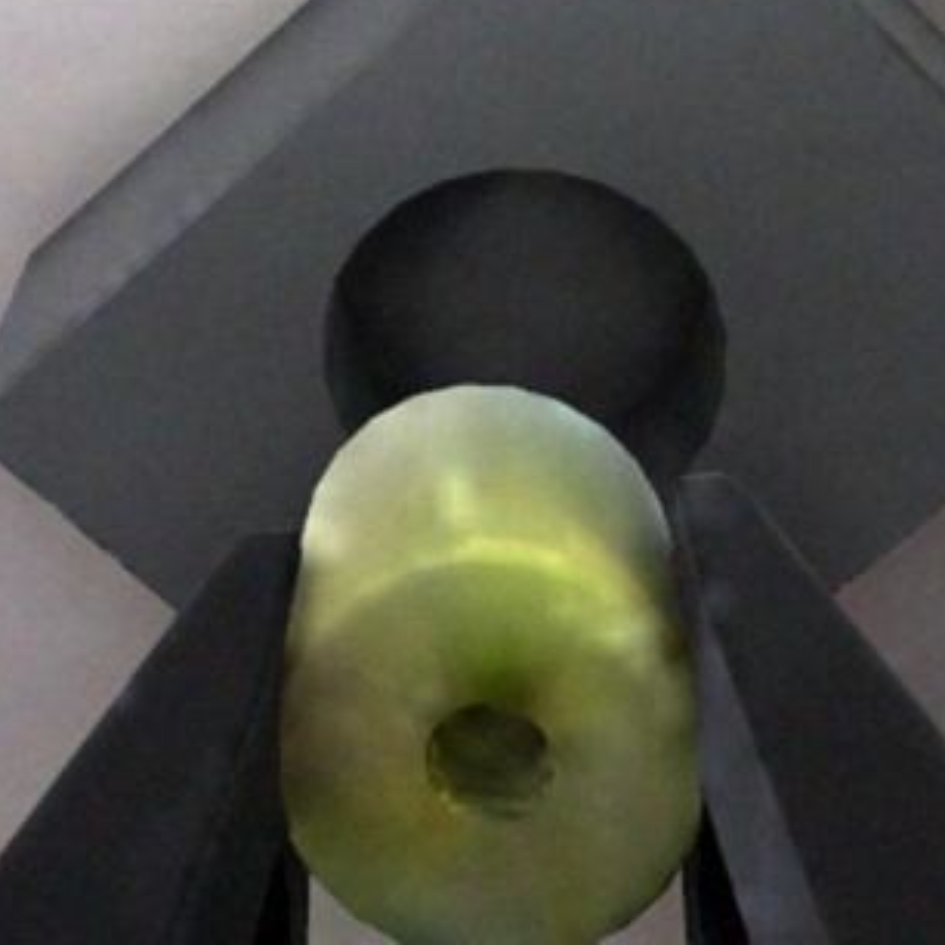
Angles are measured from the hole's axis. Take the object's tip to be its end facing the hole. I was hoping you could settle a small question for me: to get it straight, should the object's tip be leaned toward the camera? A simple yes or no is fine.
Yes

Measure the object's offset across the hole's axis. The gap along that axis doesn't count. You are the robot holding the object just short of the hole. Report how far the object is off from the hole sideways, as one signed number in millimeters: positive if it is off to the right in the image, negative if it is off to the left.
-2 mm

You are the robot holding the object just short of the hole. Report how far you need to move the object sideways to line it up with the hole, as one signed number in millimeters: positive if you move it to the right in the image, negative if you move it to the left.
+2 mm

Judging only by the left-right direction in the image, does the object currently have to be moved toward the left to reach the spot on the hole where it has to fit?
No
